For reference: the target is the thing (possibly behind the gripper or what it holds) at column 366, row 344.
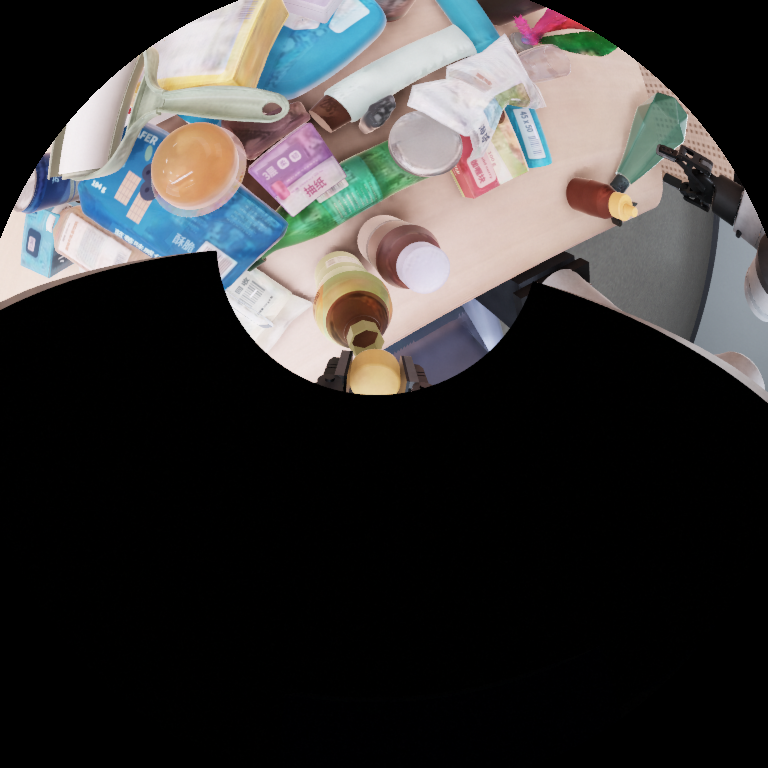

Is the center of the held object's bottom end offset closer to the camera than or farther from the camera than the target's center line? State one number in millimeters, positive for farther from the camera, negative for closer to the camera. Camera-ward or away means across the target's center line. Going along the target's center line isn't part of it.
2
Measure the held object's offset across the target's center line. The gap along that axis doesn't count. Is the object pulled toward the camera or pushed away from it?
pushed
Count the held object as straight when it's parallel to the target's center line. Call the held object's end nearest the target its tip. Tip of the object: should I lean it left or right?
Left.
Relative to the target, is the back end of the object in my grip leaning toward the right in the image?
No
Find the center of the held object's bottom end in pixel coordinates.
(375, 368)
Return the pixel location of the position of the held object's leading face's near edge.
(368, 348)
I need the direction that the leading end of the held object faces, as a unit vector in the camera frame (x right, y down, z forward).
[-0.01, -0.63, 0.78]
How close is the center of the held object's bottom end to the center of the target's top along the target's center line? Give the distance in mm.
28 mm
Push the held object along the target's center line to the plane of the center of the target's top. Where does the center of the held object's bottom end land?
(366, 346)
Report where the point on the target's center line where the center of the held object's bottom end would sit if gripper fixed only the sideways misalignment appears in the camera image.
(375, 366)
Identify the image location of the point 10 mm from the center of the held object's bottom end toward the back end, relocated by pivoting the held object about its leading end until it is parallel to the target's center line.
(378, 378)
